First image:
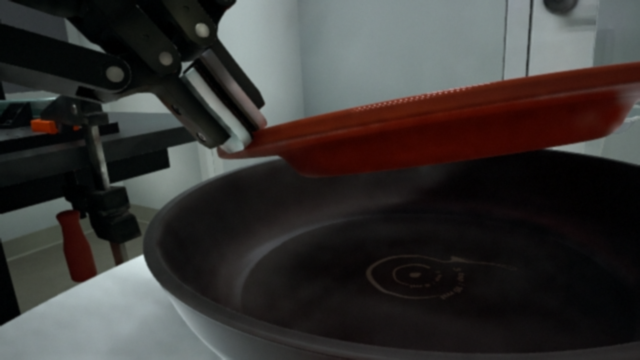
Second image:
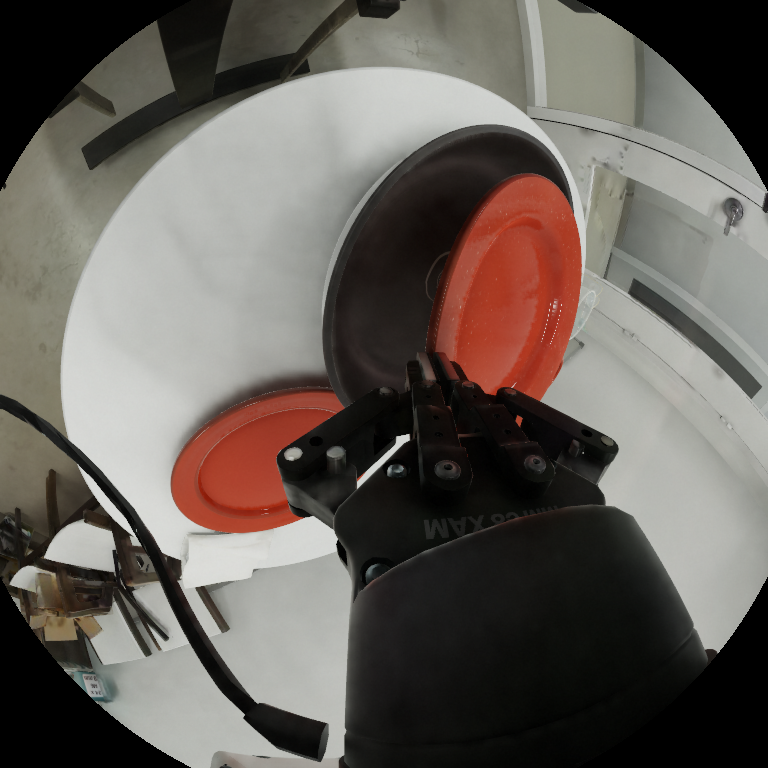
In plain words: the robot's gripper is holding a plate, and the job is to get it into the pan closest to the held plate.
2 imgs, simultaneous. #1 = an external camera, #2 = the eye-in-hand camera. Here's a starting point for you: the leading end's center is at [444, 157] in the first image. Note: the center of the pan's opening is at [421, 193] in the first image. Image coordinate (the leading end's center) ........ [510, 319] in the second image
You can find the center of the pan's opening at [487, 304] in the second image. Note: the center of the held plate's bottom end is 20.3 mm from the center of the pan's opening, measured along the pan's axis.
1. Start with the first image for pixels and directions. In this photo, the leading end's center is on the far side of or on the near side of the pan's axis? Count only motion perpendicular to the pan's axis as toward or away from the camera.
Far side
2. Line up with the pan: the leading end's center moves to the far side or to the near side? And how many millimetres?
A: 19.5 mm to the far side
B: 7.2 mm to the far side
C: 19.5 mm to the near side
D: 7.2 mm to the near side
D
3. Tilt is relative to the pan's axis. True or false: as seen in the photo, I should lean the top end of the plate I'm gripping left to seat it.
False
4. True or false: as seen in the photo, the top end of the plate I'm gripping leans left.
True
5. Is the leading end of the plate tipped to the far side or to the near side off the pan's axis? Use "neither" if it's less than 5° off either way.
Near side
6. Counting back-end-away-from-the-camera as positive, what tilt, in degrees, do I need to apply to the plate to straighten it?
-11.1 degrees
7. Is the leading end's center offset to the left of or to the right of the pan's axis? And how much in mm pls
Right, 13.2 mm
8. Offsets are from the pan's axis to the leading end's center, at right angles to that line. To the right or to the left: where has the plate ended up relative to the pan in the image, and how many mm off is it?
To the right, 13.2 mm
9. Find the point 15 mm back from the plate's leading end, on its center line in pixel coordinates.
[440, 132]
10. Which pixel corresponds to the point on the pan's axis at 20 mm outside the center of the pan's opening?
[421, 161]
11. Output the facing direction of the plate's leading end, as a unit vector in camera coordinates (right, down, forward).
[0.15, 0.99, 0.04]
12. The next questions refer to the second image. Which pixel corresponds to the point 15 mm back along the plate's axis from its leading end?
[524, 324]
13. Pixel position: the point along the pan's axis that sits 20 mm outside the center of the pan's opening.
[503, 315]
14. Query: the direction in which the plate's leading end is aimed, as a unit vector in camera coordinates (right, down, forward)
[-0.59, -0.41, 0.70]
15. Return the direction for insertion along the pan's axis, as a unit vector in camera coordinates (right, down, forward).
[-0.53, -0.61, 0.59]
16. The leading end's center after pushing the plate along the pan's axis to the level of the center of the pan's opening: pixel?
[494, 308]
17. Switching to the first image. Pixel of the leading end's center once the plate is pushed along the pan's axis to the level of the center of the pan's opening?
[443, 190]
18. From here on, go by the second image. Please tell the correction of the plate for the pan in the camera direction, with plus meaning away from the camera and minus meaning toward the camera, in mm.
-15.0 mm
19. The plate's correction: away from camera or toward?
Toward the camera.
